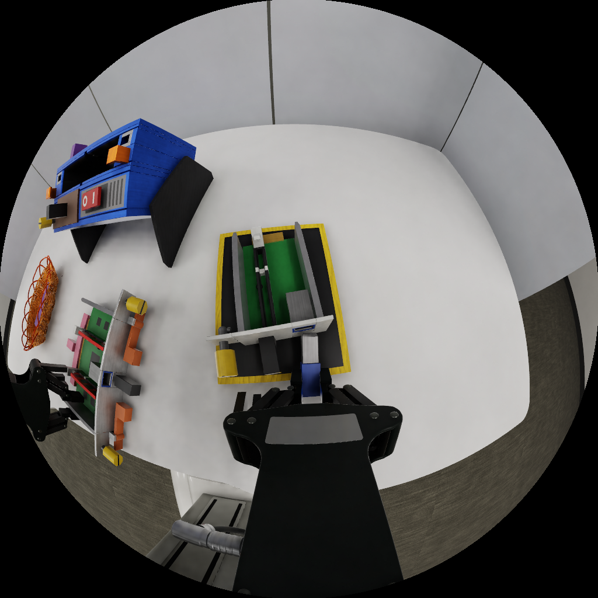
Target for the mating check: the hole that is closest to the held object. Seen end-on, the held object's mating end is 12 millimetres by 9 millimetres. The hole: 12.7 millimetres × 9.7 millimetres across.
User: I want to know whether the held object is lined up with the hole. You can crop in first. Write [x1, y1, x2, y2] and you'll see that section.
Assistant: [260, 300, 360, 400]
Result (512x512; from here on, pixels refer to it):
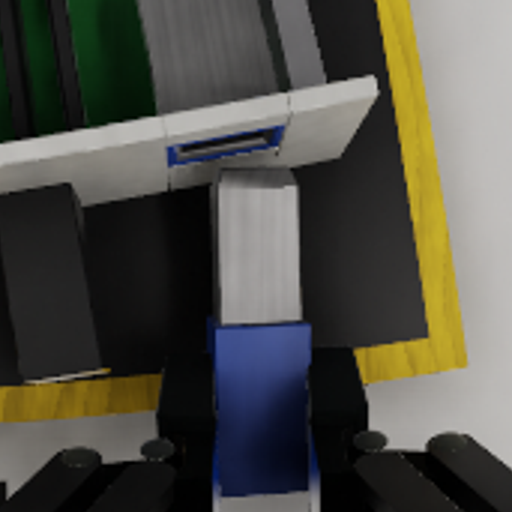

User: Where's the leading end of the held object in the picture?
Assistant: (252, 167)

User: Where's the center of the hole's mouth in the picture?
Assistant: (225, 146)

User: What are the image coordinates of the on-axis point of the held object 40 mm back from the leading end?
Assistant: (259, 428)

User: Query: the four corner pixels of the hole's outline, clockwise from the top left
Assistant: (178, 147), (273, 129), (268, 146), (179, 163)

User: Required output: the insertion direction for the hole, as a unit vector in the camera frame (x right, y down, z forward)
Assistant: [-0.19, -0.91, 0.36]

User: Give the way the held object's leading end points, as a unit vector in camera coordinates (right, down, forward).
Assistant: [-0.03, -0.99, 0.15]

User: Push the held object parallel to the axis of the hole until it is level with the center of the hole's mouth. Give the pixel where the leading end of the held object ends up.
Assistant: (249, 150)

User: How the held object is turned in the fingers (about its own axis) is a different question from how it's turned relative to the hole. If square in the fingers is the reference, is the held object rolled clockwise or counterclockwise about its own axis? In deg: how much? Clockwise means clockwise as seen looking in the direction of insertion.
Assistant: clockwise, 7.3°

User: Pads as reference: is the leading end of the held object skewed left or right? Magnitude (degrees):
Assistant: right, 0.5°

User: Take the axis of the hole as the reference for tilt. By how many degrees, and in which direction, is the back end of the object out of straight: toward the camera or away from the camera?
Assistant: 12.3°, away from the camera

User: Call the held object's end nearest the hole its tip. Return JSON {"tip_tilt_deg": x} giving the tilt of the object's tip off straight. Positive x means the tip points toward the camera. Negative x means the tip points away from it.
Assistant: {"tip_tilt_deg": 12.3}

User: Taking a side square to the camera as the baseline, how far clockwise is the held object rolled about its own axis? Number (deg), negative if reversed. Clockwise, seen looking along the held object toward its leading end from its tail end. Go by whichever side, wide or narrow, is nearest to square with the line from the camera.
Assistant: +7.8

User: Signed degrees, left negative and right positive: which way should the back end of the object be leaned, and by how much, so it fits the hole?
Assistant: +10.2°

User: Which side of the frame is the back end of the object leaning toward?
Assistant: Left

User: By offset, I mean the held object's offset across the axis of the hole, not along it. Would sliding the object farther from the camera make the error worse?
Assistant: Yes

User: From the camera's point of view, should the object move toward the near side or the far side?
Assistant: Toward the near side.
